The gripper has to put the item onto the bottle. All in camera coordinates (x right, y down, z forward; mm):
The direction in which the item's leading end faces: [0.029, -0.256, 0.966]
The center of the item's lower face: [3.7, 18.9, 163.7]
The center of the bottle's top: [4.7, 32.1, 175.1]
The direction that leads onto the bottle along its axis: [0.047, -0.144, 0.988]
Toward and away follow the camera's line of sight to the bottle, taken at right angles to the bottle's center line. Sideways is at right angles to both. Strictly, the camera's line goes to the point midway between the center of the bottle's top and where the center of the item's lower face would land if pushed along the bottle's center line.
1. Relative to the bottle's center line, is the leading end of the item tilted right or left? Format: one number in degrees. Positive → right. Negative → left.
-1

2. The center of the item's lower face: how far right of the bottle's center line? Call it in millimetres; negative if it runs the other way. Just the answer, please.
-2

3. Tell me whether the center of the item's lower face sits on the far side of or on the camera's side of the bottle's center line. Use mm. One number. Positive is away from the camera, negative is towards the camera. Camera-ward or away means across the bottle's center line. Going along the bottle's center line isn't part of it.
-15

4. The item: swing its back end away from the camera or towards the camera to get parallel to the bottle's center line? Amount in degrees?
towards, 6 deg
